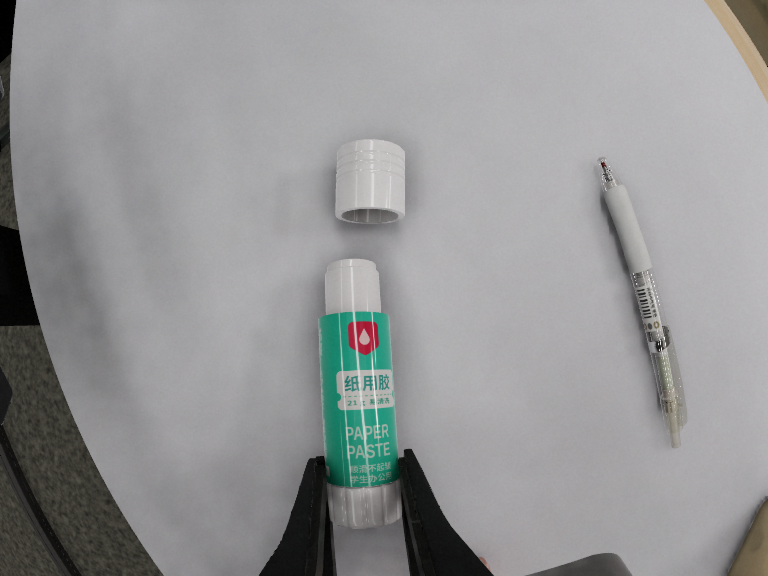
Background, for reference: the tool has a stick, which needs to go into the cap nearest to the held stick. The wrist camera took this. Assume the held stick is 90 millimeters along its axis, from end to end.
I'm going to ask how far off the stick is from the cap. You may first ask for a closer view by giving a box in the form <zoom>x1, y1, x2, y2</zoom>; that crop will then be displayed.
<zoom>200, 170, 490, 460</zoom>
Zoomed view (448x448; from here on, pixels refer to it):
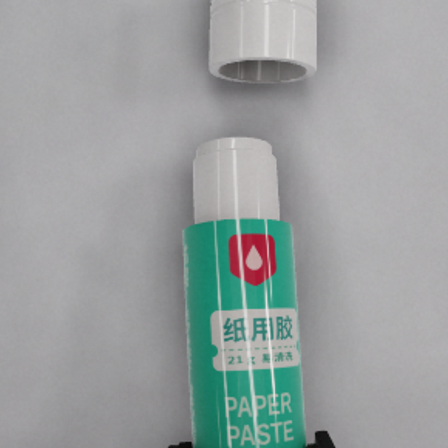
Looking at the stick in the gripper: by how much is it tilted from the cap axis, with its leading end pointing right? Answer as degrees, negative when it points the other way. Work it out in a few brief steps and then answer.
Leading end at x=234, y=149
50 mm back along its center line: x=244, y=366
If it were straight, that would be at x=232, y=360
The difference has a component of 12.7 px right
At about 4.38 px/mm, that's 12.7 / 4.38 = 2.9 mm
Its rear end leans asin(2.9 / 50) = 3° that way, so its leading end points left
So: -3
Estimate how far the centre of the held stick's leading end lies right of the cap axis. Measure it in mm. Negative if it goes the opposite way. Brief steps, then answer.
Leading end at x=234, y=149, cap at x=262, y=71
Gap along the axis ≈ 18.1 mm
Pushed straight in, it lands at x=235, y=74
Its miss has a component of 27.1 px left
Scale that way ≈ 4.22 px/mm
Offset = 27.1 / 4.22 = 6.4 mm
So: -6.4
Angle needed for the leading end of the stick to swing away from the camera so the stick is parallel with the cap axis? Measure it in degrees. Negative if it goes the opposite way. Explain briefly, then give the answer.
If it were straight, the stick would be seen about 83° from end-on
It's seen about 72° from end-on
Its rear end leans 83 - 72 = 11° closer to the camera, so its leading end points farther from the camera
So: -11
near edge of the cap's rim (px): x=263, y=60
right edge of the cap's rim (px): x=307, y=72
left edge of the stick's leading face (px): x=196, y=150
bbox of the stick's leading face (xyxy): [196, 136, 271, 160]
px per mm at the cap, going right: 4.3
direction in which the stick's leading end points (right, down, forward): [-0.06, -0.96, 0.26]
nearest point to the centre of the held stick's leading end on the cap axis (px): x=261, y=147
